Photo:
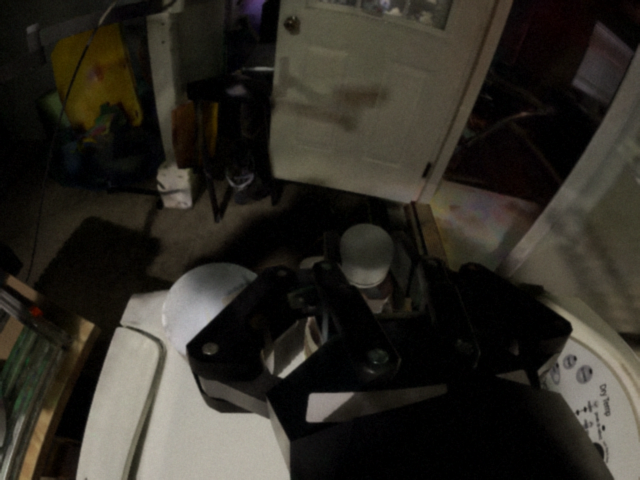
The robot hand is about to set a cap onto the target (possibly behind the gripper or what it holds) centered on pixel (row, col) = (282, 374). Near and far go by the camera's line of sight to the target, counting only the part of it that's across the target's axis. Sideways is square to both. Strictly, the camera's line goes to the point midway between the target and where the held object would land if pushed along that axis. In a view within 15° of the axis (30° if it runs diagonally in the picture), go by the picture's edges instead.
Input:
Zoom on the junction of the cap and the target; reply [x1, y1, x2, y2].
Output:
[280, 210, 420, 350]
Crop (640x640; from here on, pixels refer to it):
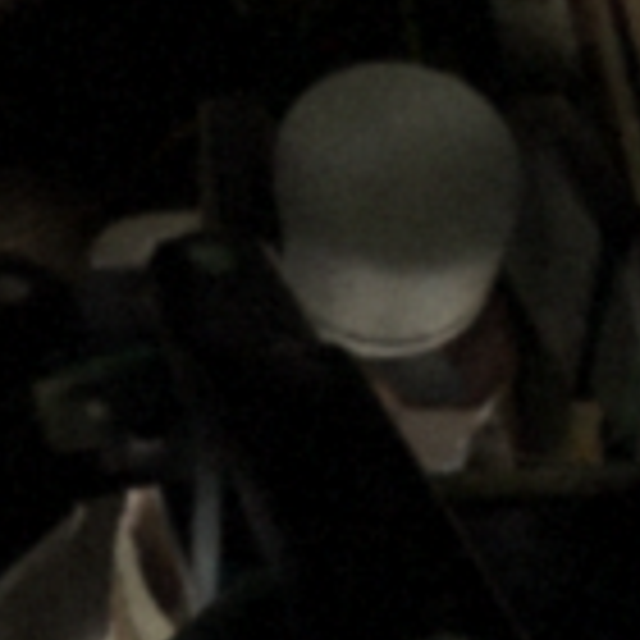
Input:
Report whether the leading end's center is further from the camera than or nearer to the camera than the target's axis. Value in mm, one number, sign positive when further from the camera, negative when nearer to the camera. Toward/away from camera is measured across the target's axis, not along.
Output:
1.2
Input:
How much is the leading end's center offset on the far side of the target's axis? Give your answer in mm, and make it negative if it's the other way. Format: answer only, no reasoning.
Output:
1.2
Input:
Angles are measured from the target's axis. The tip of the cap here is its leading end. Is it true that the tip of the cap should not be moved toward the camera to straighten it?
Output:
No
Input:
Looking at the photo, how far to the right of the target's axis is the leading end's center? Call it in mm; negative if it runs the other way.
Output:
-10.8
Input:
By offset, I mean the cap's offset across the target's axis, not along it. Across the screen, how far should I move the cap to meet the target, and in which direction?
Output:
10.8 mm to the right
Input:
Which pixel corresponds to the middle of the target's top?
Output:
[430, 330]
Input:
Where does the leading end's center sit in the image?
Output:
[377, 246]
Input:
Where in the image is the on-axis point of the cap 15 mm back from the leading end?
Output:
[397, 186]
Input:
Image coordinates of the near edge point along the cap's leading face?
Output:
[330, 345]
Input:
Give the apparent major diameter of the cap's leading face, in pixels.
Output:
239 px
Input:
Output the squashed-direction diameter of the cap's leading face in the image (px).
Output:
208 px
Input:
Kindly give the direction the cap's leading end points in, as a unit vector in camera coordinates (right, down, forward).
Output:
[-0.04, 0.54, 0.84]
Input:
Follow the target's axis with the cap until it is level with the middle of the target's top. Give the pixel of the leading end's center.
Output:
[359, 290]
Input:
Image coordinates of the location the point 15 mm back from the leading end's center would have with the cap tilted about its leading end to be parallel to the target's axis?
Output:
[407, 172]
